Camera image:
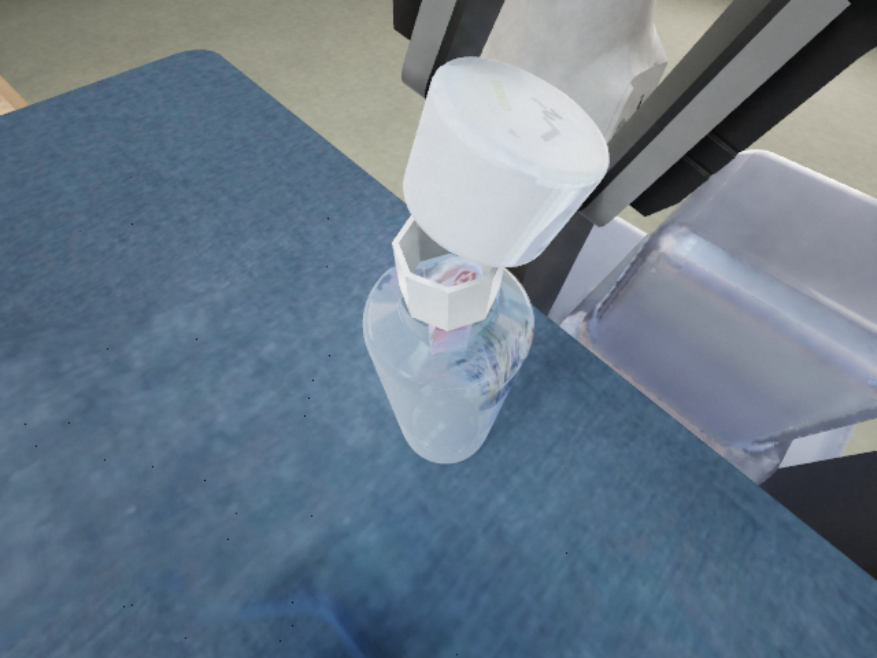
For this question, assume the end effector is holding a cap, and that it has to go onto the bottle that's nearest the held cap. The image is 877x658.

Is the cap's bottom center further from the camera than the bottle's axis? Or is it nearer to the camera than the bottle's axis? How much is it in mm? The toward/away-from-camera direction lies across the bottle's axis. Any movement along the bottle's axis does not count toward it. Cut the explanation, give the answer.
further, 1.2 mm

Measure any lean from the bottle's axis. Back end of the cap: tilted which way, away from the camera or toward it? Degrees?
Away from the camera, 4.0°

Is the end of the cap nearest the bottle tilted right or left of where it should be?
left

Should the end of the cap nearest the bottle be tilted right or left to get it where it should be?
right

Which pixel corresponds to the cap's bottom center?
(476, 209)

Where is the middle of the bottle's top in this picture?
(449, 243)

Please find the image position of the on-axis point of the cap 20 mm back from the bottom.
(524, 119)

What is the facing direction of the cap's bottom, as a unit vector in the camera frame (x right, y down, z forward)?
[-0.32, 0.49, 0.81]

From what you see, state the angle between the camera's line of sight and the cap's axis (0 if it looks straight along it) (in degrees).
54.5°

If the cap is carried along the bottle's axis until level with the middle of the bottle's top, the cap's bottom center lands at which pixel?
(472, 241)

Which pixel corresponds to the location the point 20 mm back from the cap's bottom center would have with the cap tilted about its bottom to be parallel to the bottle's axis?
(488, 116)
